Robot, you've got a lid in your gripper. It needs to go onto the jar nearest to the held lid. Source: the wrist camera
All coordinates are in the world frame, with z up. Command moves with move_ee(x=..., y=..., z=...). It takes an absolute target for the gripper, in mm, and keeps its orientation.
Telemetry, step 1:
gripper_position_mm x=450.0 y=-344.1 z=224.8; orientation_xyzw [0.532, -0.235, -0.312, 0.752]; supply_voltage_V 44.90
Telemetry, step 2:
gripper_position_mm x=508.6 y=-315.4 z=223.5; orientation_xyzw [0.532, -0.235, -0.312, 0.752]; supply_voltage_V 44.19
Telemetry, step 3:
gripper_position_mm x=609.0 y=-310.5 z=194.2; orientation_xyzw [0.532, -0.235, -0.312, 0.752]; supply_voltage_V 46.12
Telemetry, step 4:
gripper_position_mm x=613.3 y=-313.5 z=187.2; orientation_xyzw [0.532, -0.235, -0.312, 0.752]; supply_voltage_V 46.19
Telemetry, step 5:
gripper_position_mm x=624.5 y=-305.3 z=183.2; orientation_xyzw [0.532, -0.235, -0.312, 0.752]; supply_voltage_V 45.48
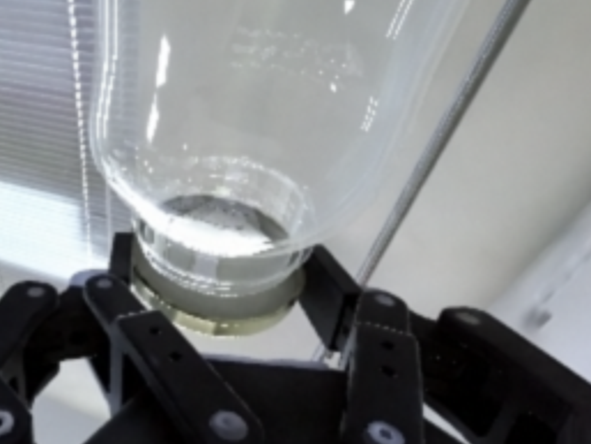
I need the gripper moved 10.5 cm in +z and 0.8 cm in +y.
move_ee(x=624.5, y=-297.3, z=288.2)
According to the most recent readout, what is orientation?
[0.532, -0.235, -0.312, 0.752]
